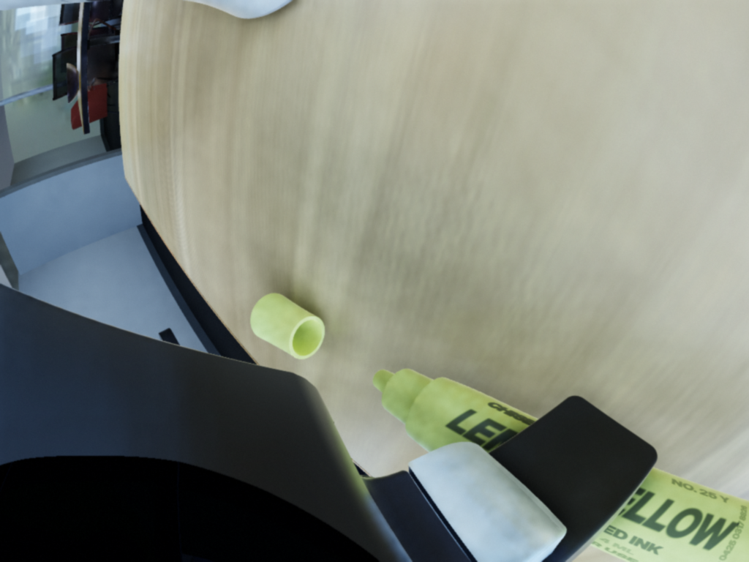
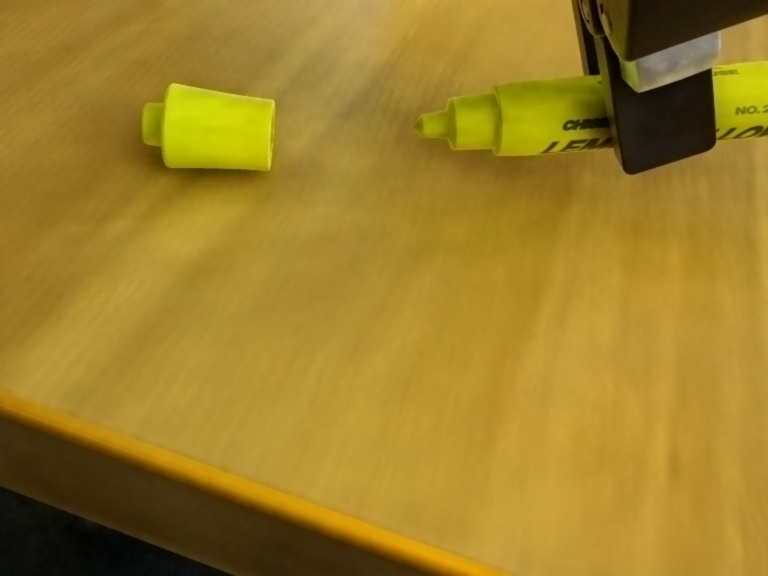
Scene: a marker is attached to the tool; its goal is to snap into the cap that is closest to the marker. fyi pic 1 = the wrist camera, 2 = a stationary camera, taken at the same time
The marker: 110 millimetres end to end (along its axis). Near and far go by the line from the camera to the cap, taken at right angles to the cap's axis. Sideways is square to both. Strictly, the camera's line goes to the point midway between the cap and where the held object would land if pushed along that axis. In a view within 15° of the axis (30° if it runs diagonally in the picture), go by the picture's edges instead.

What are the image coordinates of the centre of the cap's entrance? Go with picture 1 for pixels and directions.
[307, 338]

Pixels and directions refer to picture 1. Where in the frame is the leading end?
[374, 374]

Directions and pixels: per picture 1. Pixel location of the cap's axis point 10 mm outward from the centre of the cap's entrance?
[328, 349]

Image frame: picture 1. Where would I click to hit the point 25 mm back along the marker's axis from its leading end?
[448, 419]

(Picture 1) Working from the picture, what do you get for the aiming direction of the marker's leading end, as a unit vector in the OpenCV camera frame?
[-0.66, -0.23, 0.71]

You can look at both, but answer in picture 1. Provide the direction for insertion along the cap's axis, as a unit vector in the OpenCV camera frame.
[-0.77, -0.26, 0.58]

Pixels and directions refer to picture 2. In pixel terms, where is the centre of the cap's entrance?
[271, 135]

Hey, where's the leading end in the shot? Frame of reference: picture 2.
[412, 127]

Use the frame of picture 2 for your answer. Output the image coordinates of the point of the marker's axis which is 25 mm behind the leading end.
[518, 118]

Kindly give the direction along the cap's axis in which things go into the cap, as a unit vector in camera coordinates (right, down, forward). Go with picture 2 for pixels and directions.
[-0.99, -0.08, -0.10]

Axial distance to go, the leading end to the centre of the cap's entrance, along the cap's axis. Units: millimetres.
32.3 mm

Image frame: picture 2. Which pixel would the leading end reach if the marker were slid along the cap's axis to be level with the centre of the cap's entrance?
[273, 113]

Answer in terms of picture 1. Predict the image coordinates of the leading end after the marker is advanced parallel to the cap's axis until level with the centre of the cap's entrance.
[298, 332]

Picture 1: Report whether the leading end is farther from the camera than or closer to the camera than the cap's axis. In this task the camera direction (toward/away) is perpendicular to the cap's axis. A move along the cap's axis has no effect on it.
Closer

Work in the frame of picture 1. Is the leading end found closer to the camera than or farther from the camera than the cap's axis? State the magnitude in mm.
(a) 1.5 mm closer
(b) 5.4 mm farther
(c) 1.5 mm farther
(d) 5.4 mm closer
d

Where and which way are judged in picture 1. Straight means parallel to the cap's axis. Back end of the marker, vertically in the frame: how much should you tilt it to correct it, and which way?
4°, up

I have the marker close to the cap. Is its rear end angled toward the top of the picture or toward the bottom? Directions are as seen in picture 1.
Bottom

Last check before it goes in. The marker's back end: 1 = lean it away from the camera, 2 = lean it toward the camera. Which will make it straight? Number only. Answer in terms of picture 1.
1

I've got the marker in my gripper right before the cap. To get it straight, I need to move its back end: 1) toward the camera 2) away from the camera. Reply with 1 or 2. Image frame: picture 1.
2

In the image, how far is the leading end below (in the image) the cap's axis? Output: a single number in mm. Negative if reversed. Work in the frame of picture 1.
0.0

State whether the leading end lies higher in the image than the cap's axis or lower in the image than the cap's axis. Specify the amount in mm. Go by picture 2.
5.1 mm higher

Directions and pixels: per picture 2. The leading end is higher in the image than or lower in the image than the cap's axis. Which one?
Higher
